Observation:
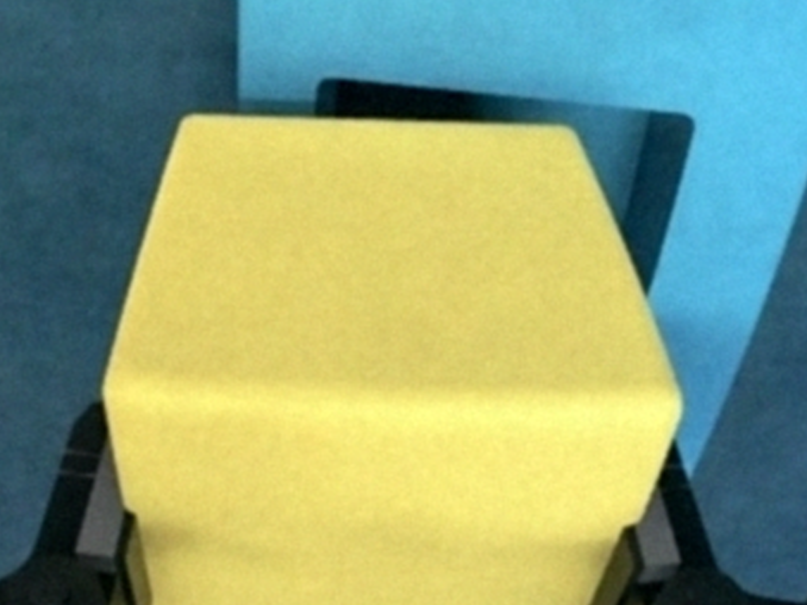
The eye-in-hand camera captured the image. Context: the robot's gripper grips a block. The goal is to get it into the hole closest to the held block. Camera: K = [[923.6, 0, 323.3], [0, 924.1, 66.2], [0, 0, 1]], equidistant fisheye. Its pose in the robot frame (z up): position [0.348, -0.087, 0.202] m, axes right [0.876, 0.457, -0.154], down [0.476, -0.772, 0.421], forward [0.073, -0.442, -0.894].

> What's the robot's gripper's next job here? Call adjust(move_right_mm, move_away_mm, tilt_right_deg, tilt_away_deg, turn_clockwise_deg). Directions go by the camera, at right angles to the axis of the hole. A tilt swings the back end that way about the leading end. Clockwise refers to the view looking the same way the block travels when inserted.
adjust(22.1, -1.1, -7, 0, 1)
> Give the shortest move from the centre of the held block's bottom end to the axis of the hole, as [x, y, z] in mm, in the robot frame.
[19.4, 10.8, 0.0]
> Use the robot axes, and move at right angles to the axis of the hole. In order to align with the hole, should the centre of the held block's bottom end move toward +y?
yes
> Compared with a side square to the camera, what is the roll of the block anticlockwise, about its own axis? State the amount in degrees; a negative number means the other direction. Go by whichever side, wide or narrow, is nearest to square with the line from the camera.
-3
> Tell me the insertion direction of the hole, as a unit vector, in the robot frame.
[0.00, 0.00, -1.00]
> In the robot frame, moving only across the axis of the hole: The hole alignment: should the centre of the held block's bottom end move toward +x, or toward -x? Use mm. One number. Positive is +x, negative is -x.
19
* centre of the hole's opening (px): x=483, y=251
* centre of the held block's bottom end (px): x=369, y=273
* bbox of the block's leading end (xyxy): [179, 109, 574, 398]
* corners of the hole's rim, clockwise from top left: x=313, y=74, x=698, y=115, x=617, y=392, x=301, y=358
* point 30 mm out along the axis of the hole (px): x=481, y=352
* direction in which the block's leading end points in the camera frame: [0.03, -0.43, 0.90]
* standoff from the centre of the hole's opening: 9 mm
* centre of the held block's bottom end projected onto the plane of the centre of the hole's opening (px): x=374, y=246
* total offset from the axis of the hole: 22 mm
